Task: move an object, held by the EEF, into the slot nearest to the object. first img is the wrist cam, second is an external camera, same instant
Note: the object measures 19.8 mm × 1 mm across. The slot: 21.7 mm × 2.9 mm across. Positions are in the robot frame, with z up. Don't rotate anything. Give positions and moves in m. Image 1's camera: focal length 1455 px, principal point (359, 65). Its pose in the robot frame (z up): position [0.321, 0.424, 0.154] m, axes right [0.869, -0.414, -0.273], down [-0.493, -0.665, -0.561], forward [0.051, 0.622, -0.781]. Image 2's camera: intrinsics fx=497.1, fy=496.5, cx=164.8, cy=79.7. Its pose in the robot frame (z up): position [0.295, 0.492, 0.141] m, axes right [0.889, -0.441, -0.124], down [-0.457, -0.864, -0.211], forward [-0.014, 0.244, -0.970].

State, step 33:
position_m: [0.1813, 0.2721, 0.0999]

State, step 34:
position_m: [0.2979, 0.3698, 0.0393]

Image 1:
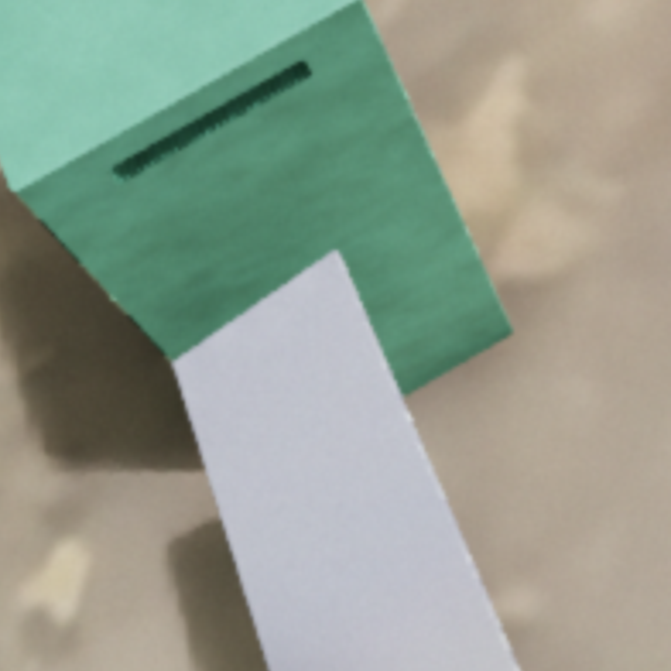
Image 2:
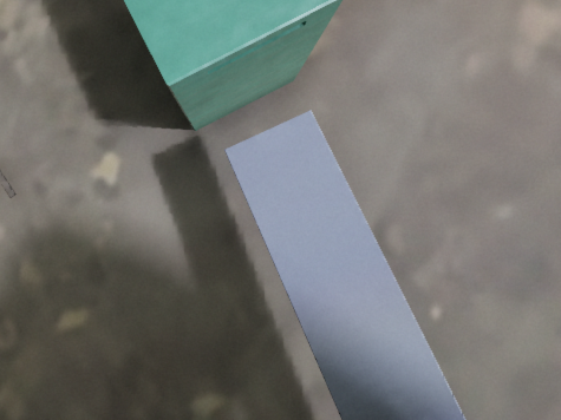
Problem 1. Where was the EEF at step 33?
[0.1813, 0.2721, 0.0999]
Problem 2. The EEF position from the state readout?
[0.2979, 0.3698, 0.0393]
